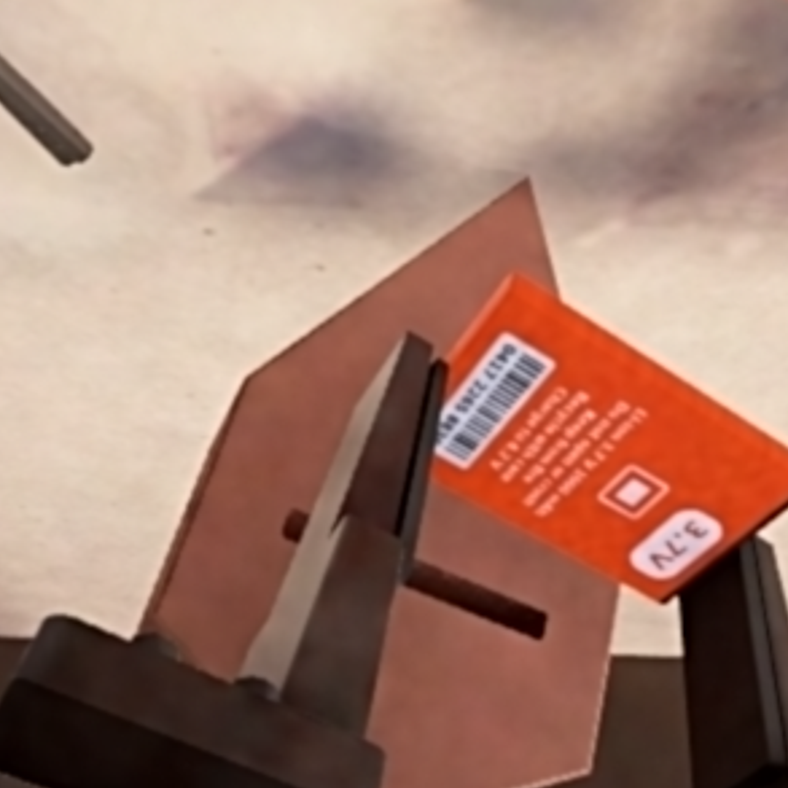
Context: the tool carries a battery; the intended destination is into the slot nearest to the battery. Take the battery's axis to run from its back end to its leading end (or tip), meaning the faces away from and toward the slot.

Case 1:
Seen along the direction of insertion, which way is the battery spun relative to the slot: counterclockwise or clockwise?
It's spun clockwise.
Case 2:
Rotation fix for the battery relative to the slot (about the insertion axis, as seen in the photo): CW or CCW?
CCW
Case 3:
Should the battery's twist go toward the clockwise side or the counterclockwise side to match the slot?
counterclockwise
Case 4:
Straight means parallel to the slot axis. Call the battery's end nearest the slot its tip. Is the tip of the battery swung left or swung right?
It's swung left.
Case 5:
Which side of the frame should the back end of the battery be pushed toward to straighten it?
Left
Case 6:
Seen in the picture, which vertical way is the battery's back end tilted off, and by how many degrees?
Up, 15°
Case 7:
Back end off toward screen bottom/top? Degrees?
Toward screen top, 15°
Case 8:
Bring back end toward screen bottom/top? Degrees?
Toward screen bottom, 15°
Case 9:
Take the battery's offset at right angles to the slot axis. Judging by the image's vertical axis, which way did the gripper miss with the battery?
Down
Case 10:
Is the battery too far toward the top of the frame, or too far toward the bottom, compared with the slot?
Too far toward the bottom
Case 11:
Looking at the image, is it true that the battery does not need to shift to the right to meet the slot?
Yes
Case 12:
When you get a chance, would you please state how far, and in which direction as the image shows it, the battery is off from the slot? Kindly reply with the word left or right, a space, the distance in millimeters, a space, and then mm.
right 5 mm
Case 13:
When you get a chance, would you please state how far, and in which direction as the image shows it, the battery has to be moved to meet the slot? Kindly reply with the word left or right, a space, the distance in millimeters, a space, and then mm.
left 5 mm
